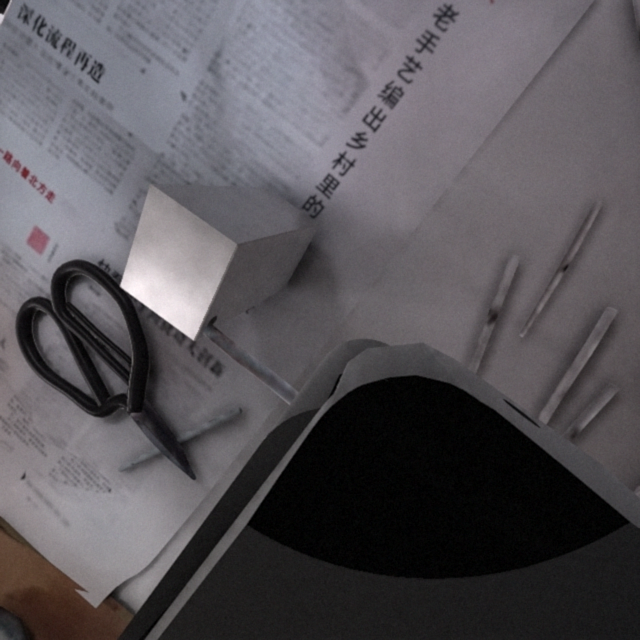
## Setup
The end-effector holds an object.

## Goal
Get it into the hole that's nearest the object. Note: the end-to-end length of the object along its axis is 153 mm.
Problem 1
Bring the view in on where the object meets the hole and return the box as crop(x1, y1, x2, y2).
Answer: crop(170, 280, 280, 390)
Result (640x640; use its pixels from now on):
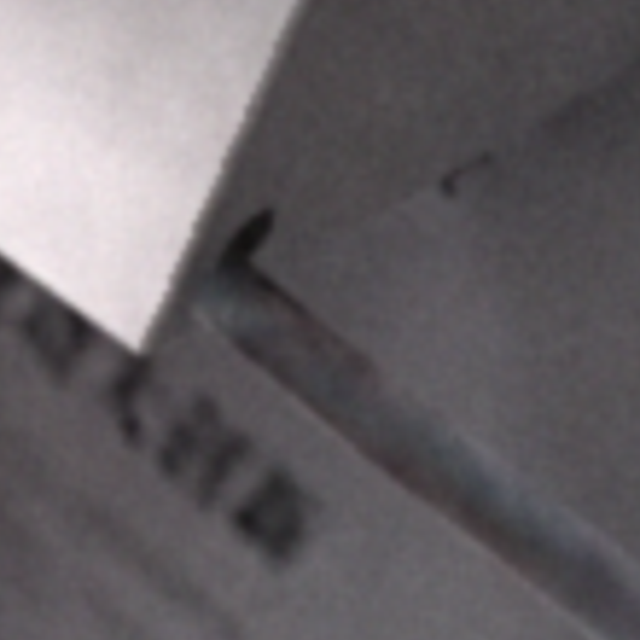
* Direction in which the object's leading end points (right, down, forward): [-0.80, -0.59, 0.13]
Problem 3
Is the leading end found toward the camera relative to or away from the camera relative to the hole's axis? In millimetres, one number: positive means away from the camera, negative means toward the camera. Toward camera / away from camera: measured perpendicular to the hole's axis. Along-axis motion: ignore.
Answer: -3
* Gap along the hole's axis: 1 mm
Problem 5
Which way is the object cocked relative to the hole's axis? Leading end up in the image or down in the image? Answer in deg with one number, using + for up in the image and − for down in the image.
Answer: 2
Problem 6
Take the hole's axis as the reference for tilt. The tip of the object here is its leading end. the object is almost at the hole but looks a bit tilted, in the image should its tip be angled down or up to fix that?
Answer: its tip should be angled down.
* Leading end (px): [219, 286]
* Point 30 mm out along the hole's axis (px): [619, 516]
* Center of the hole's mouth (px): [245, 244]
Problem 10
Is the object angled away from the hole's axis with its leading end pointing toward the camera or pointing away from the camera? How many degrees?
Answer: Away, 3°
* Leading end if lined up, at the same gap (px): [261, 256]
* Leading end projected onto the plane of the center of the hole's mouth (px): [203, 274]
